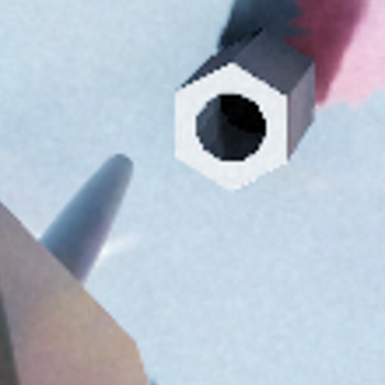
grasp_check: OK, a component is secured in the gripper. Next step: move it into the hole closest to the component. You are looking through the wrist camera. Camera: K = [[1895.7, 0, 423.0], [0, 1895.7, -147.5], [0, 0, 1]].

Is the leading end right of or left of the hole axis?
left
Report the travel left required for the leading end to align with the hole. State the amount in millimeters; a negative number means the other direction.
-8.4
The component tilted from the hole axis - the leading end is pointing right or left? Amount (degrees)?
7 deg left
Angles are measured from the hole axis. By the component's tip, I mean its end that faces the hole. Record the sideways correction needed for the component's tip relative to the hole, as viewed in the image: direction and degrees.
Right, 7°
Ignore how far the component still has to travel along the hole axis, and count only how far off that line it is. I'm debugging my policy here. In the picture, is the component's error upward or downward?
Upward
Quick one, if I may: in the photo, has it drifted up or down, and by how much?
Up, 0.9 mm
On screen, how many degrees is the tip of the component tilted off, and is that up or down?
3°, down
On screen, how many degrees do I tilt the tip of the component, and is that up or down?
3°, up
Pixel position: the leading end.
(119, 168)
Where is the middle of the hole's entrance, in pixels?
(230, 127)
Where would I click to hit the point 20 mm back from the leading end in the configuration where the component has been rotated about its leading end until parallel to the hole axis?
(70, 220)
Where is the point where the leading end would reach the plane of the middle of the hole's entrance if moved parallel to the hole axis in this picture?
(166, 119)
